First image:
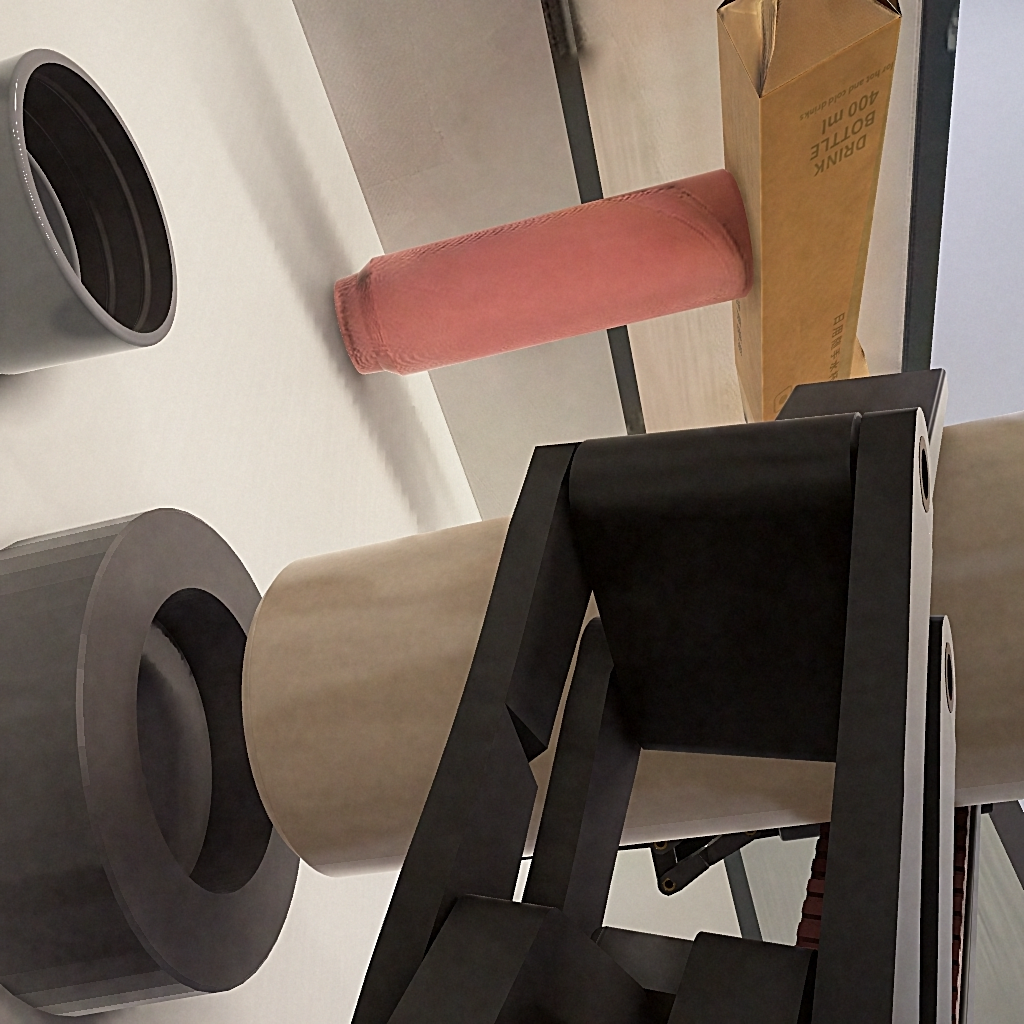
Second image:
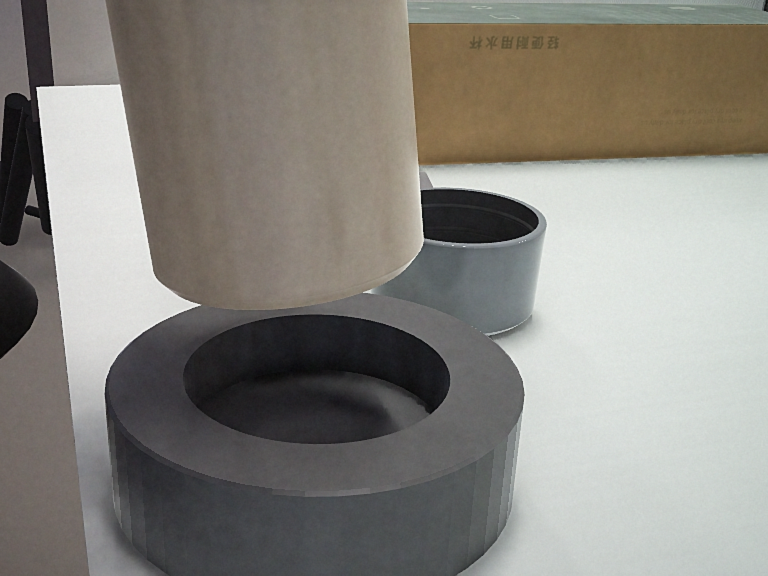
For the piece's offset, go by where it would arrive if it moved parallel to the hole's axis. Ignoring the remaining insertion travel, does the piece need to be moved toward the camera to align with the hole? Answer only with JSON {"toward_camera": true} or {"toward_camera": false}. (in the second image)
{"toward_camera": true}

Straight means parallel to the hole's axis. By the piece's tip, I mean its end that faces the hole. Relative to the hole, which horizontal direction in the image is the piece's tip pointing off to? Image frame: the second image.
Right

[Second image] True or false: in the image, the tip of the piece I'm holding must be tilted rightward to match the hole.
False

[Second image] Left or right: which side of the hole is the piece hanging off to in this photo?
left

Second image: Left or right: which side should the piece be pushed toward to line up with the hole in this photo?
right

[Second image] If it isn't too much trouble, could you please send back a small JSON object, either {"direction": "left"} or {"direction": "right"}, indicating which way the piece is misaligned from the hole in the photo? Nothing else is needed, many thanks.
{"direction": "left"}

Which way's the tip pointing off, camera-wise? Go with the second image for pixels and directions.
Toward the camera.

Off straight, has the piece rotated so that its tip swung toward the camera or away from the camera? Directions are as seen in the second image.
Toward the camera

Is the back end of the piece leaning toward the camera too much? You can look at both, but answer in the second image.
No
